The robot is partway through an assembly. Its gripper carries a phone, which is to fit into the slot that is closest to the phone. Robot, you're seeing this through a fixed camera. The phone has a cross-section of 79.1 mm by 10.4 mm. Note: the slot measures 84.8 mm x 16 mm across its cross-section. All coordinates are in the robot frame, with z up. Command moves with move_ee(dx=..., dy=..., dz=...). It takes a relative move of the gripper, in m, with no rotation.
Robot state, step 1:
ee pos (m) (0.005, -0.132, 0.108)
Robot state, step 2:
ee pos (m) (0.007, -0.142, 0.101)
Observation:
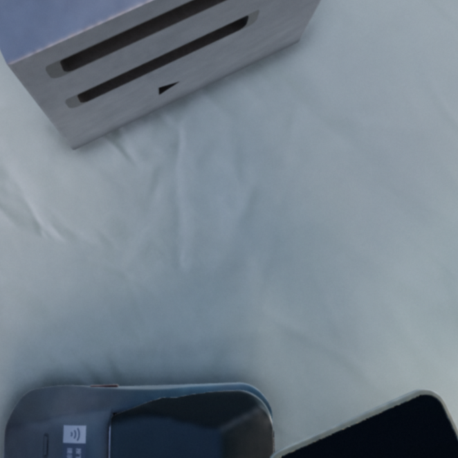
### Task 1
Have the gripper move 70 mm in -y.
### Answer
move_ee(dx=0.000, dy=-0.070, dz=0.000)

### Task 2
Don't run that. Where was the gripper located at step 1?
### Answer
(0.005, -0.132, 0.108)
